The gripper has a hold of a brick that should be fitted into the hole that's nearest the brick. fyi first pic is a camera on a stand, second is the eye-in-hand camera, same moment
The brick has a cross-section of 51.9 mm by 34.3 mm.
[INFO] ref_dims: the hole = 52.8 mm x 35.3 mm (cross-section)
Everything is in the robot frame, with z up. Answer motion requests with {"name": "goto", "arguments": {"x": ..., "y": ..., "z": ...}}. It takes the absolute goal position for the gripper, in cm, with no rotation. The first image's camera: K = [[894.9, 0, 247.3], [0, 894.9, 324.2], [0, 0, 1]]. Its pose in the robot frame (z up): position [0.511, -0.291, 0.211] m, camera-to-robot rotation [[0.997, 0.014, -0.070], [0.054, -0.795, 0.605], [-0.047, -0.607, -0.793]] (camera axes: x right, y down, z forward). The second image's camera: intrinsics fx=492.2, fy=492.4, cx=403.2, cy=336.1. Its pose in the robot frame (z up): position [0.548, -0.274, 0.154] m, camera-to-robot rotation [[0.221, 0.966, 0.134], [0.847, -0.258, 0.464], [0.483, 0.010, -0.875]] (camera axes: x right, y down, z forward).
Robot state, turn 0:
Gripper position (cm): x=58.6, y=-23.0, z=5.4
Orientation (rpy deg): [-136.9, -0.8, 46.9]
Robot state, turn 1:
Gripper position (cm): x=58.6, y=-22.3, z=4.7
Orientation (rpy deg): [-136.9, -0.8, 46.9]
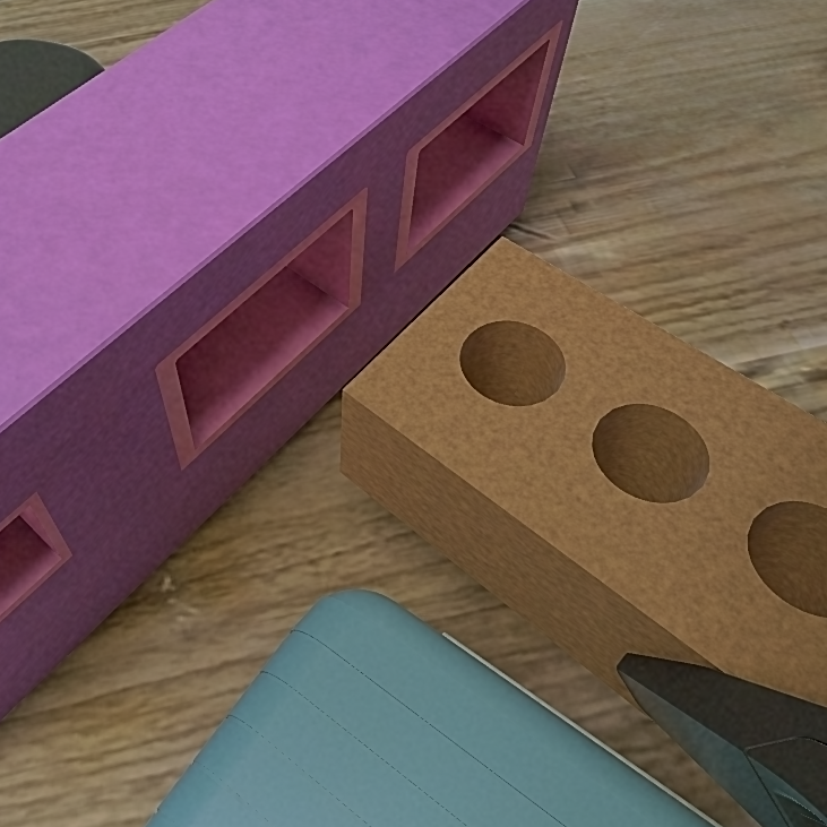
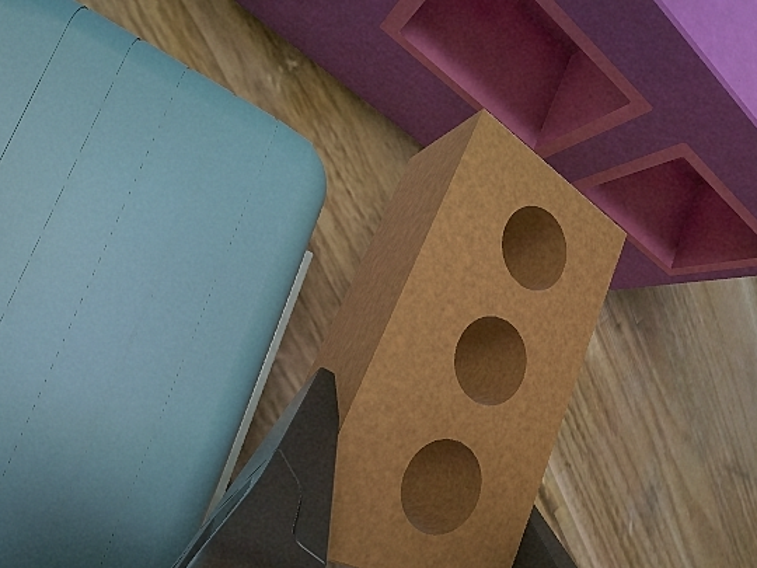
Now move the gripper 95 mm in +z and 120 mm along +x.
{"name": "goto", "arguments": {"x": 70.6, "y": -22.3, "z": 14.2}}
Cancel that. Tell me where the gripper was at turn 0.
x=58.6, y=-23.0, z=5.4
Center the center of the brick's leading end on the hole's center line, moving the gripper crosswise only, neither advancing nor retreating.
{"name": "goto", "arguments": {"x": 57.4, "y": -23.7, "z": 5.0}}
